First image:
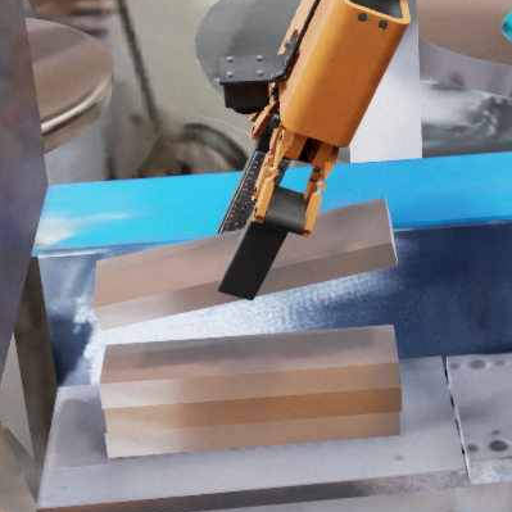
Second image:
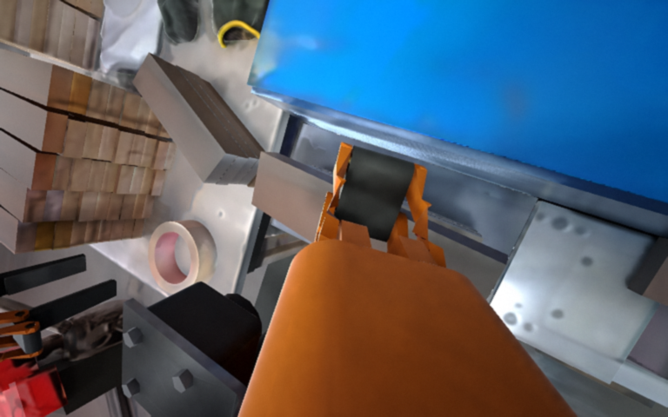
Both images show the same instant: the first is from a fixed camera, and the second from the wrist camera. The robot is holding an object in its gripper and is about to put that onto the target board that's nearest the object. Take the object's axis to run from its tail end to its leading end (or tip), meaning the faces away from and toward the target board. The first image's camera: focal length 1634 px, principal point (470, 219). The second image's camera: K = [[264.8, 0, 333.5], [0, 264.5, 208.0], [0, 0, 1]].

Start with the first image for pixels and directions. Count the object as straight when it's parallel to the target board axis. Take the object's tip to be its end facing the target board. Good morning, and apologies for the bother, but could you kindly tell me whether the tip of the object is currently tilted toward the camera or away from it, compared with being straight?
Away
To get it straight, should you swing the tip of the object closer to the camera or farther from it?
closer
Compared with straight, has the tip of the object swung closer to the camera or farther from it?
farther
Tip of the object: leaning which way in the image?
Right
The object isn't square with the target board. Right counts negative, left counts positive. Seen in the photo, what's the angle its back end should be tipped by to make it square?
-11°
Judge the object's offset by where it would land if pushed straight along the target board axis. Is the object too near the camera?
No
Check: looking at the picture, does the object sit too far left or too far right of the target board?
Too far right
